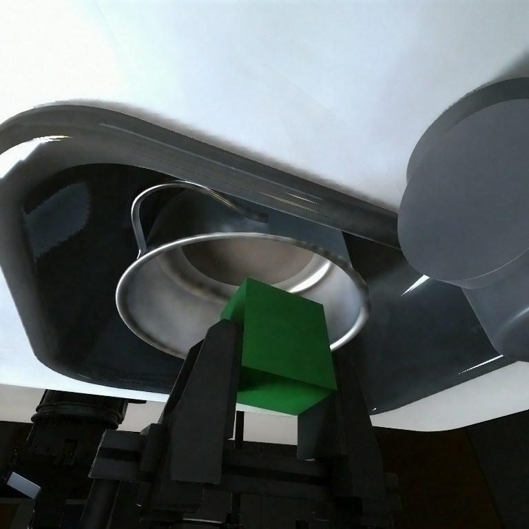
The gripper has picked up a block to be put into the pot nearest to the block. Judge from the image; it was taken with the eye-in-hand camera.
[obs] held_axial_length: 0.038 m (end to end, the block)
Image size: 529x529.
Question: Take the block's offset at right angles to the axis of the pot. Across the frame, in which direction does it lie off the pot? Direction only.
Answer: right
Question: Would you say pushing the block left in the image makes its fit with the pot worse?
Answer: No
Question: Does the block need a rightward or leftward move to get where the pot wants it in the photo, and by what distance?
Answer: Leftward, 12 mm
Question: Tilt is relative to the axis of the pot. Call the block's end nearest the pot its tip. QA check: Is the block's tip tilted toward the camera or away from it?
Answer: The tip is tilted 6° away from the camera.
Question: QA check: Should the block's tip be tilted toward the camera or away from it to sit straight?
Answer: The tip should be tilted 6° toward the camera.
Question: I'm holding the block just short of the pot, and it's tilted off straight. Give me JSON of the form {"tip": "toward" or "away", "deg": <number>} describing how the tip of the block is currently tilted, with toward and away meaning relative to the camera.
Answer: {"tip": "away", "deg": 6}
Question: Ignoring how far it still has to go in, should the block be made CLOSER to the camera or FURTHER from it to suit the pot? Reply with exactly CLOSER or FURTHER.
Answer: FURTHER
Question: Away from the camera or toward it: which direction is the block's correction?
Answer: Away from the camera.
